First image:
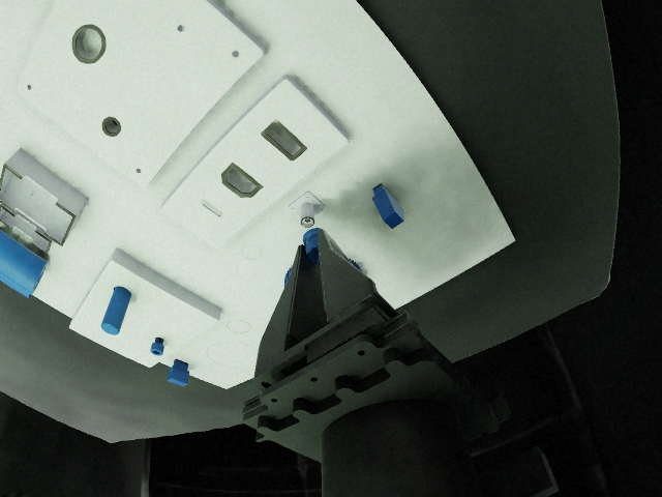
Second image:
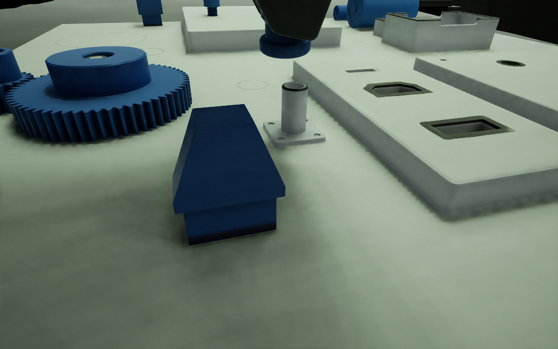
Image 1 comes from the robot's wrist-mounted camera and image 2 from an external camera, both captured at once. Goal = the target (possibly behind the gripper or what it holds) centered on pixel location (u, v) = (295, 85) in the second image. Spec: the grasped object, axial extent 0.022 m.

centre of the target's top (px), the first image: (307, 222)
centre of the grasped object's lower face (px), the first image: (315, 237)
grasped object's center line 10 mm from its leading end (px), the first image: (318, 248)
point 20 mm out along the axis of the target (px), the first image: (308, 245)
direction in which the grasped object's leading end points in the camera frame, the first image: [-0.20, -0.65, 0.73]
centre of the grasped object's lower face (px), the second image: (285, 49)
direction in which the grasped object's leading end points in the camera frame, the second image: [0.00, 0.77, 0.64]
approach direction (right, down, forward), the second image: [-0.01, 0.84, 0.53]
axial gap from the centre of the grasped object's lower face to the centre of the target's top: 11.2 mm
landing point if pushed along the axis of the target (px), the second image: (284, 88)
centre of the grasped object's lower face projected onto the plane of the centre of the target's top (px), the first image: (314, 224)
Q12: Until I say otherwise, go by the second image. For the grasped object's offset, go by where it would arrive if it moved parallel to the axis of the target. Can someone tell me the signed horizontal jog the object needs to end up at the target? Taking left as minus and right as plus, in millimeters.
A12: +3.3 mm
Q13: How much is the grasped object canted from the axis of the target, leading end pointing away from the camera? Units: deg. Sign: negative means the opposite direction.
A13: 8
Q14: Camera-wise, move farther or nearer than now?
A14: Farther
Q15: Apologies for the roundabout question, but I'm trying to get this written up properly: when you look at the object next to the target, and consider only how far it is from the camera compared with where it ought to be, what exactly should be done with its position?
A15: Move it farther from the camera
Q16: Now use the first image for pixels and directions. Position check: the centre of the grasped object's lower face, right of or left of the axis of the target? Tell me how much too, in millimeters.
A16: right, 4.0 mm
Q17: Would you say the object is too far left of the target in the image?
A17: No
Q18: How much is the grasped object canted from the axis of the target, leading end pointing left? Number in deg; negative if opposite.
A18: 7
